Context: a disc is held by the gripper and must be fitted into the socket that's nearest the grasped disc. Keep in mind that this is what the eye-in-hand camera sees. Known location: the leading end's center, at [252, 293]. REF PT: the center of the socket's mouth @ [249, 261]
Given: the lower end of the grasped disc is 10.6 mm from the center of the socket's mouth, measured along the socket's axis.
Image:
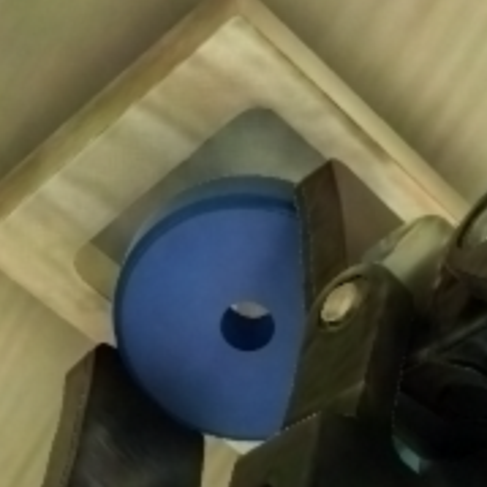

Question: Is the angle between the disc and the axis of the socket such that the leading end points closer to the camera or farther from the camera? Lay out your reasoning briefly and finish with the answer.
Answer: If it were straight, the disc would be seen about 36° from end-on
It's seen about 26° from end-on
Its rear end leans 36 - 26 = 10° closer to the camera, so its leading end points farther from the camera
Final answer: farther
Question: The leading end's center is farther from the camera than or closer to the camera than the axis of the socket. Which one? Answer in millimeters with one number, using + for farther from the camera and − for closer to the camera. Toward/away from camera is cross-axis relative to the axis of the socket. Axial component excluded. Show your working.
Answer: Leading end at [252, 293], socket at [249, 261]
Gap along the axis ≈ 10.6 mm
Pushed straight in, it lands at [247, 252]
Its miss has a component of 8.7 px closer to the camera
Scale that way ≈ 5.51 px/mm
Offset = 8.7 / 5.51 = 1.6 mm
Final answer: -1.6
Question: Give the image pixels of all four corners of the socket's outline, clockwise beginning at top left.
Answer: [62, 263], [259, 96], [431, 258], [241, 405]
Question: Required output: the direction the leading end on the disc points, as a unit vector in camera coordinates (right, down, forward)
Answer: [0.06, -0.34, 0.94]
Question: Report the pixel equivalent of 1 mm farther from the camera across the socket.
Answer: 5.5
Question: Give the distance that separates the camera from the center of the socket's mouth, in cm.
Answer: 21.0 cm
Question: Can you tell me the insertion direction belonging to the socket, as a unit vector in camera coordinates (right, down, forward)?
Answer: [-0.09, -0.49, 0.87]
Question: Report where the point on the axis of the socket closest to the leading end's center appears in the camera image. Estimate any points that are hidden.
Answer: [255, 302]
